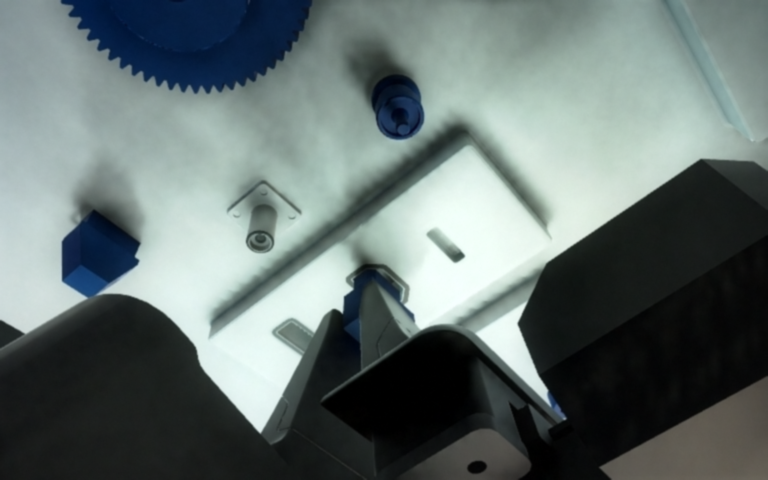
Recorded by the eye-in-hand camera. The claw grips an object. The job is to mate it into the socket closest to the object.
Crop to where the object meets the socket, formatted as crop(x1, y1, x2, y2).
crop(320, 220, 430, 330)
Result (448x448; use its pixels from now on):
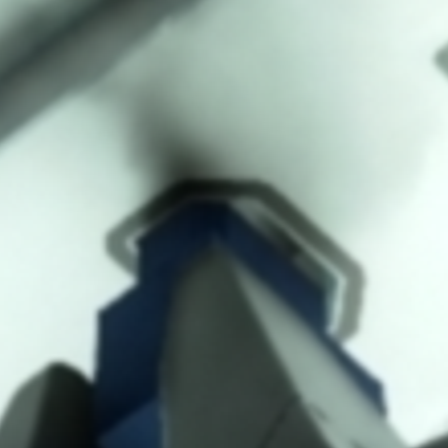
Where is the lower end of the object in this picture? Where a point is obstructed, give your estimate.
(240, 272)
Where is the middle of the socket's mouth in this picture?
(249, 273)
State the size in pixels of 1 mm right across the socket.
11.9
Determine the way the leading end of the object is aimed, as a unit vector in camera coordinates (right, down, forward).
[-0.02, -0.53, 0.85]
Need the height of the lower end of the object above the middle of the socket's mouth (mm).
1.8
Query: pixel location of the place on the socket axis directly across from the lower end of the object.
(250, 287)
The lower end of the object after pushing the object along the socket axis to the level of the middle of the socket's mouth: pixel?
(238, 259)
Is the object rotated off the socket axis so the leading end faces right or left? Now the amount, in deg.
2.7 deg right
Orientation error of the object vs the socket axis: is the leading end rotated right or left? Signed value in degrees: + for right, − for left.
2.7
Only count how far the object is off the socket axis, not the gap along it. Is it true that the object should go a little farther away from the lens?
Yes
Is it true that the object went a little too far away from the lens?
No
